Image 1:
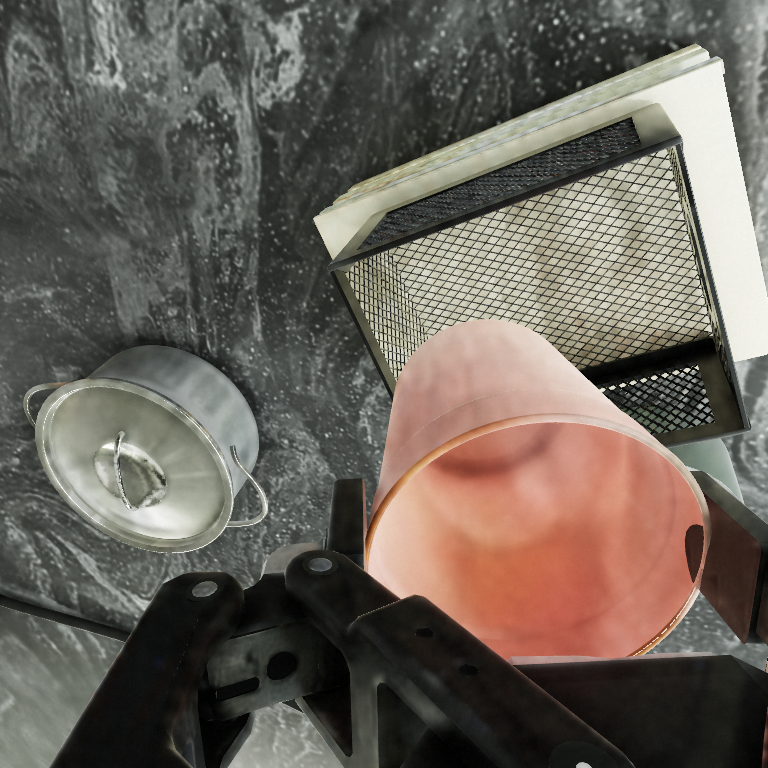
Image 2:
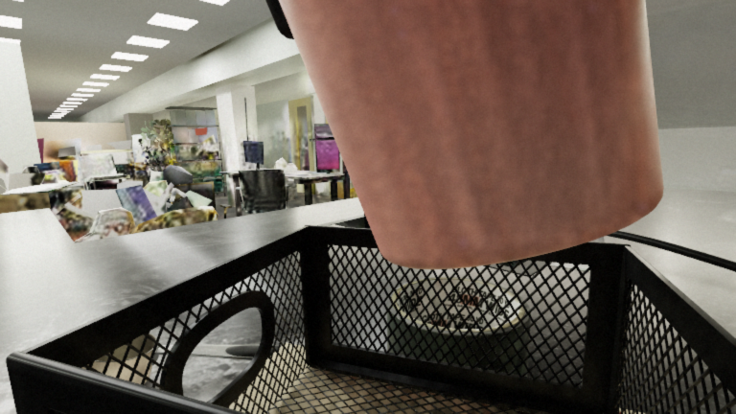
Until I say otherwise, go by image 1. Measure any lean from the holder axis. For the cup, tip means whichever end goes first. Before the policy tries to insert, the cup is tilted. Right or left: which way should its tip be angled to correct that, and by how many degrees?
Right, 15 degrees
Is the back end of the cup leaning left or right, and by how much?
Right, 15°
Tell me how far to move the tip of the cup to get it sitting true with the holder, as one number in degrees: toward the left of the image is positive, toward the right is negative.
-15°
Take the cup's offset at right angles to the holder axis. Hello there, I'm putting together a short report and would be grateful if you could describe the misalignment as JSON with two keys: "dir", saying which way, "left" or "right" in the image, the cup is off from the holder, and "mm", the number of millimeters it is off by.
{"dir": "left", "mm": 14.5}
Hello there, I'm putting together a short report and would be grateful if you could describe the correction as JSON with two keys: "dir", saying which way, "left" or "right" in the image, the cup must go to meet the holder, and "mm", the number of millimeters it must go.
{"dir": "right", "mm": 14.5}
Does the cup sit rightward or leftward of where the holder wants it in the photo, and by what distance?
Leftward, 14.5 mm
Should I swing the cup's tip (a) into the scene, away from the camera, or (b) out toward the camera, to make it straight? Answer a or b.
b
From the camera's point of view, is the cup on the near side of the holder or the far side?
The far side.
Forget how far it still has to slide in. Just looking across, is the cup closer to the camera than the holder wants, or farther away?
farther away
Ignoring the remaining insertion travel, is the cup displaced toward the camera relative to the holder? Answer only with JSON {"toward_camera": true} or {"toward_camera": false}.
{"toward_camera": false}
